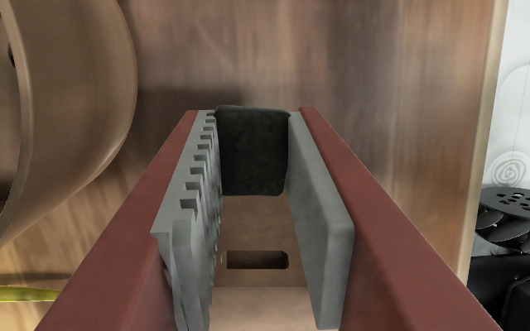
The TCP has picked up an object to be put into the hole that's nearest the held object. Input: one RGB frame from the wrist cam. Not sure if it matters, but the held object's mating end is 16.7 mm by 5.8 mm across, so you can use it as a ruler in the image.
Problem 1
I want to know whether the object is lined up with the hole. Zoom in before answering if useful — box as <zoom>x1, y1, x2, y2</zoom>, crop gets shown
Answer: <zoom>150, 71, 410, 331</zoom>
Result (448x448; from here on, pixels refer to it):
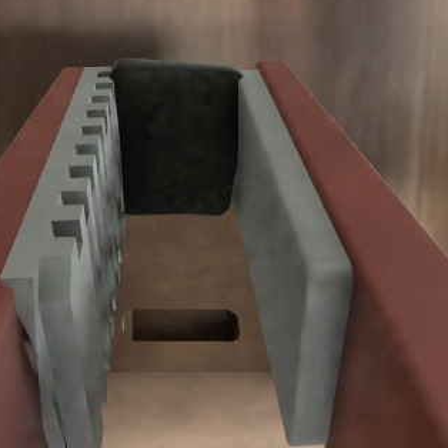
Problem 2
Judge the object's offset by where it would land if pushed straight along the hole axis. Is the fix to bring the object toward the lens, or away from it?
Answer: Toward the lens, 4 mm.
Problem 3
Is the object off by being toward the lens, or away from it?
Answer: Away from the lens, 4 mm.
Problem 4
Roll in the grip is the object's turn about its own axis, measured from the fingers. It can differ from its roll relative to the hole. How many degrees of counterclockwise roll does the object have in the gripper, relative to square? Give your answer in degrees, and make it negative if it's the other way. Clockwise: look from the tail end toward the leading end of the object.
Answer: -1
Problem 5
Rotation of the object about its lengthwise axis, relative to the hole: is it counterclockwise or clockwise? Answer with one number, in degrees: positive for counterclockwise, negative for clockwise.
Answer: 0
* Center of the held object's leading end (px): [173, 212]
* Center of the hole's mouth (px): [180, 324]
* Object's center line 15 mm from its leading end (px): [178, 113]
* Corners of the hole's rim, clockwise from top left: [123, 309], [236, 309], [241, 341], [120, 341]
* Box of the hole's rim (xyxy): [120, 309, 241, 341]
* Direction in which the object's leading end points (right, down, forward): [-0.07, 0.89, 0.46]
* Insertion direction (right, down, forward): [-0.05, 0.88, 0.48]
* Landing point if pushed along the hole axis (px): [169, 304]
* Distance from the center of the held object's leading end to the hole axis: 5 mm
